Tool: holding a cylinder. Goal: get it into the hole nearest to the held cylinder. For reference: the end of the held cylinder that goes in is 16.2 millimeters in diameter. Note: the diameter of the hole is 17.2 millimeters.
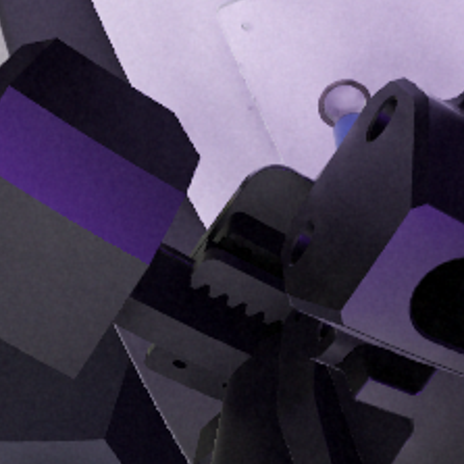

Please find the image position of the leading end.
(354, 132)

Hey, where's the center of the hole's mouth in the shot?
(345, 105)

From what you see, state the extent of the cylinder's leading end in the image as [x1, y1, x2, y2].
[332, 111, 375, 152]

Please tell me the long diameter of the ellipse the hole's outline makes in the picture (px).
43 px

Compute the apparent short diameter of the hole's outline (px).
40 px

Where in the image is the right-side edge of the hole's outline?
(366, 102)

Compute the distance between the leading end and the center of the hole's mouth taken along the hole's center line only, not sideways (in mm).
19.7 mm

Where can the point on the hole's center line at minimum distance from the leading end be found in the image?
(347, 123)

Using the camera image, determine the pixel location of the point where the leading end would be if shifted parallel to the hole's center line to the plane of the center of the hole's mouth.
(350, 113)

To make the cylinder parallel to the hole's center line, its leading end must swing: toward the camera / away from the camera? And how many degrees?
Can't tell exactly from this view: somewhere between 29° toward and 6° away. A closer look or another angle would help.

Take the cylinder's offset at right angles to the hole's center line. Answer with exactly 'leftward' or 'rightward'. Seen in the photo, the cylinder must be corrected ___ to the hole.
leftward

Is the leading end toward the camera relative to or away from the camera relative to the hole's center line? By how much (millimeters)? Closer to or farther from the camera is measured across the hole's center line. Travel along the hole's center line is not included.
Away, 3.9 mm

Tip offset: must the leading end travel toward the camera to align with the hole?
Yes

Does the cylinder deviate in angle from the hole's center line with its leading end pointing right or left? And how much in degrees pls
Hard to tell from this view: somewhere between 13° left and 23° right. I'd look again from closer, or from another side.
